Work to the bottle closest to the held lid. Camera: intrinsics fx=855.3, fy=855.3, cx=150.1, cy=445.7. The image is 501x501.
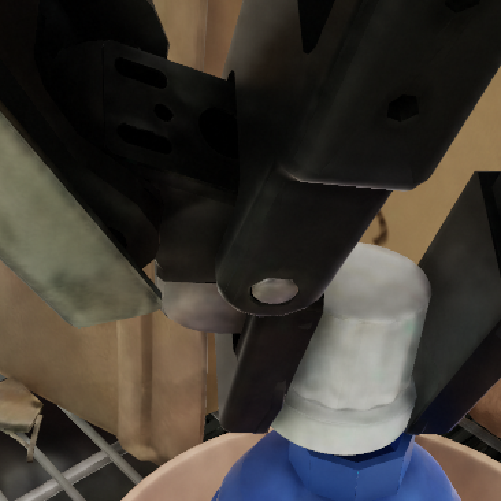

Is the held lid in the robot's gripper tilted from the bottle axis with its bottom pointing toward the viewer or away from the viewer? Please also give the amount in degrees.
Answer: Toward, 3°
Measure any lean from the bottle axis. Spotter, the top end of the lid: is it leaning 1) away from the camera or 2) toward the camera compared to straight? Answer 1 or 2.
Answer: 1
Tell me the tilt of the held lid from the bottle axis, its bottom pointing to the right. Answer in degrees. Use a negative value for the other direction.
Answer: -5
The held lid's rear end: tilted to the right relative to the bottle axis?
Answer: Yes
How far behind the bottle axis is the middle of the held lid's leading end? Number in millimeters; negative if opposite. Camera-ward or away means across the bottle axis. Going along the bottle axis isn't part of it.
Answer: 1.9
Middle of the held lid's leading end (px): (332, 401)
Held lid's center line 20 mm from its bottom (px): (356, 296)
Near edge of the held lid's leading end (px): (325, 455)
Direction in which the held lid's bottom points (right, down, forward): [-0.02, 0.71, 0.71]
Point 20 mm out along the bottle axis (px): (366, 323)
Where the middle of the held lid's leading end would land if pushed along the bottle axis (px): (331, 412)
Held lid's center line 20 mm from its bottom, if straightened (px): (343, 299)
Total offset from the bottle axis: 4.1 mm
